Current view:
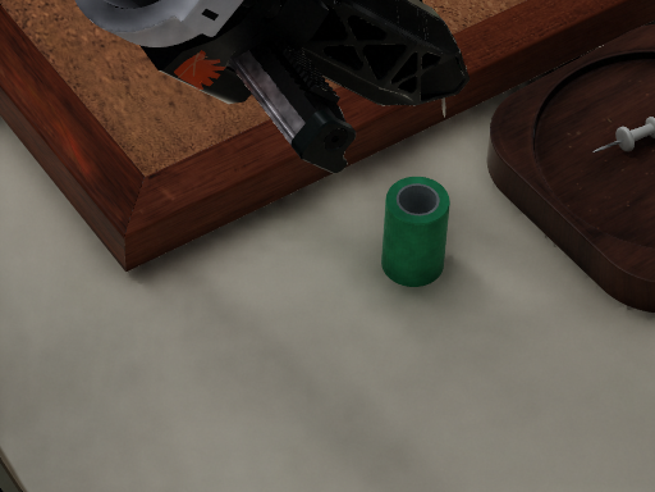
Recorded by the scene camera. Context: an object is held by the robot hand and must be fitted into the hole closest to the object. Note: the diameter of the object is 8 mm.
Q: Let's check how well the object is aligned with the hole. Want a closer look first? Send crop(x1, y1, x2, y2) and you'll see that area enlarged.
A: crop(330, 40, 540, 250)
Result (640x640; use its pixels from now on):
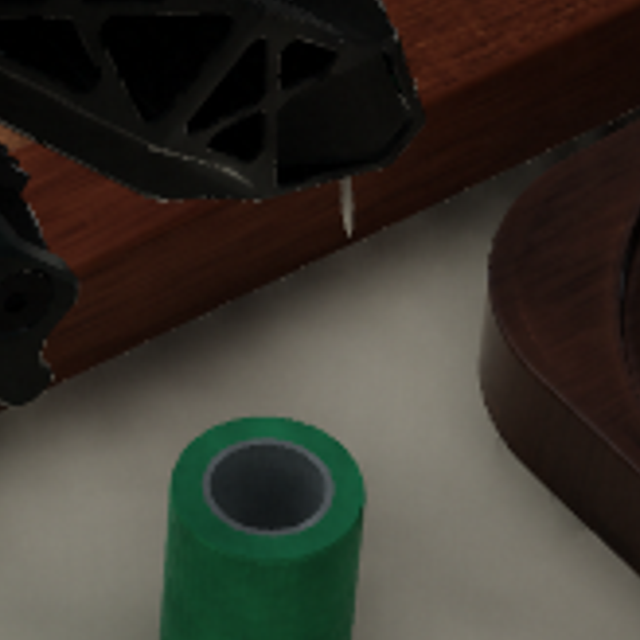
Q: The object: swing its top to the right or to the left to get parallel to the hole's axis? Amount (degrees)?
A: 6° right
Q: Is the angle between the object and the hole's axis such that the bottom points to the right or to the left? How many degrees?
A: 6° right
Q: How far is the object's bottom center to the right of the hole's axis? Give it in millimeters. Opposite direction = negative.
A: 5.5
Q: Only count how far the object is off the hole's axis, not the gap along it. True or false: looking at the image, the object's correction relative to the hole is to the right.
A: False
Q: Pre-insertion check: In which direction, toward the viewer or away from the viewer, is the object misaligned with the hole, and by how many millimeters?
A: Away from the viewer, 5.6 mm
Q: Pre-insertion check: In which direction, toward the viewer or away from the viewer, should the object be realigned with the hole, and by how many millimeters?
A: Toward the viewer, 5.6 mm
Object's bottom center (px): (349, 236)
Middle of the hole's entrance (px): (268, 486)
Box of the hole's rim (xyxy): [209, 443, 326, 530]
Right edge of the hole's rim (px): (326, 492)
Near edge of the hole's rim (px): (264, 530)
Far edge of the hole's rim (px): (271, 444)
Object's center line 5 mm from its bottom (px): (346, 197)
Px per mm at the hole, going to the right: 10.5
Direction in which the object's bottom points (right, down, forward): [0.08, 0.67, 0.73]
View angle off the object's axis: 45°
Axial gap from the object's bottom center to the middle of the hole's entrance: 29.2 mm
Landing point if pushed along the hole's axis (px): (329, 448)
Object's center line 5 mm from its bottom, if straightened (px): (352, 198)
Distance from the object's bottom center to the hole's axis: 7.9 mm
